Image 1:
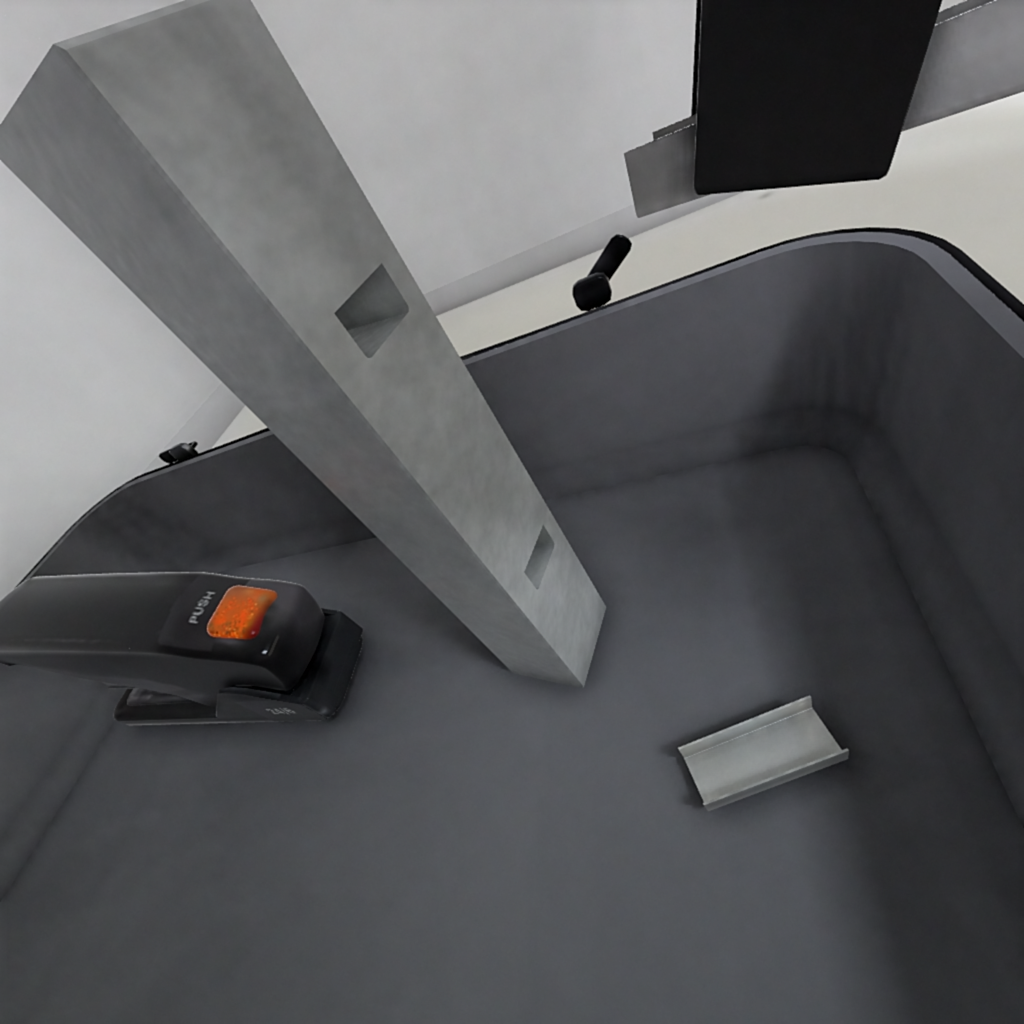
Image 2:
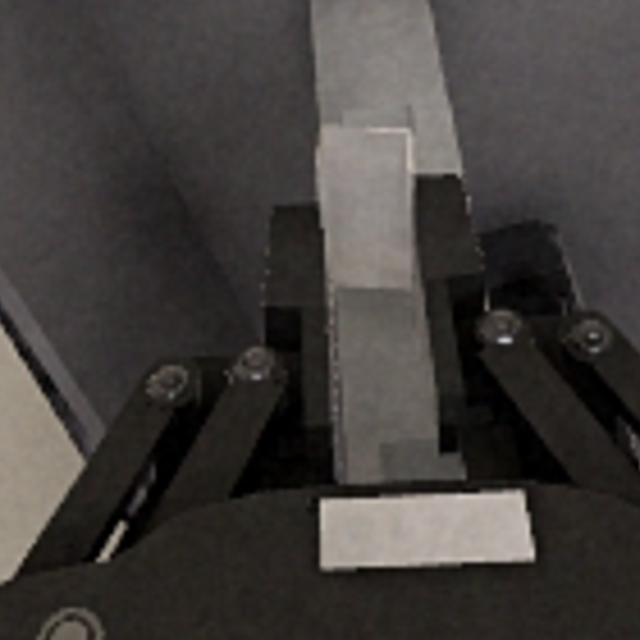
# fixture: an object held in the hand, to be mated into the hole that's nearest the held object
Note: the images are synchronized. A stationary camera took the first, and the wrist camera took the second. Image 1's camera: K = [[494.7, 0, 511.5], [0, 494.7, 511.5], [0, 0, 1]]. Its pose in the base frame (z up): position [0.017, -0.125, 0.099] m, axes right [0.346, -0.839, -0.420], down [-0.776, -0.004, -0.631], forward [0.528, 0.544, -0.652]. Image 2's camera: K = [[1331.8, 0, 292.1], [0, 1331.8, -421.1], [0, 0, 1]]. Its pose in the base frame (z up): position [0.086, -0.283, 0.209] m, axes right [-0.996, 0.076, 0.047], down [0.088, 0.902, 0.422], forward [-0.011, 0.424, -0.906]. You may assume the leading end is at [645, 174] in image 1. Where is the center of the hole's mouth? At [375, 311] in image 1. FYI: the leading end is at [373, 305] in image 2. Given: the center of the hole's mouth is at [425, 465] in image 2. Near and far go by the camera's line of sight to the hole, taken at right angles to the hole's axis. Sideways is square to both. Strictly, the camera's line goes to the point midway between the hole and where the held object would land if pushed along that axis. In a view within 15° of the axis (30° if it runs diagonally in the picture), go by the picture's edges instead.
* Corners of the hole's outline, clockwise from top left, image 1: [381, 262], [410, 309], [368, 360], [334, 313]
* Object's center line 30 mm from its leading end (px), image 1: [1007, 38]
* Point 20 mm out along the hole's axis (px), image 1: [475, 279]
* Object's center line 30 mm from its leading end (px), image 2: [365, 155]
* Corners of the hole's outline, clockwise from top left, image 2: [377, 443], [466, 434], [475, 488], [383, 497]
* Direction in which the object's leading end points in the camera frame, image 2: [0.06, 0.90, 0.43]
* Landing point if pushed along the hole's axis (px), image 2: [387, 489]
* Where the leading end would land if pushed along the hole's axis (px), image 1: [383, 271]

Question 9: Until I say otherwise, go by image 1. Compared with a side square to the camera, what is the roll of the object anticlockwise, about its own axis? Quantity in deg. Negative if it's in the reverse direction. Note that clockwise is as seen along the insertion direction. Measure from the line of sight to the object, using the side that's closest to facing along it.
6

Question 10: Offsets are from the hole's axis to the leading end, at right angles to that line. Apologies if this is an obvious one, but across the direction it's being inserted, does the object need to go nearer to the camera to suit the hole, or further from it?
nearer

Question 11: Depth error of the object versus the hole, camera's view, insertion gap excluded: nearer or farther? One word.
farther

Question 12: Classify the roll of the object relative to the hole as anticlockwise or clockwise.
Clockwise

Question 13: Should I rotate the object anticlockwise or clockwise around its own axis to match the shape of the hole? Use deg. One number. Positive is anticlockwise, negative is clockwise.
10

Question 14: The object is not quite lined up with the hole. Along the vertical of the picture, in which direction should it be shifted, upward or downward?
Downward

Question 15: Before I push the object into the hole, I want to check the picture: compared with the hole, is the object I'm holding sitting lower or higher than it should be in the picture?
higher

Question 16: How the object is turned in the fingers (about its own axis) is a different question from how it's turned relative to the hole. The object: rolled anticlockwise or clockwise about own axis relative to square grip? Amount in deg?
Clockwise, 8°
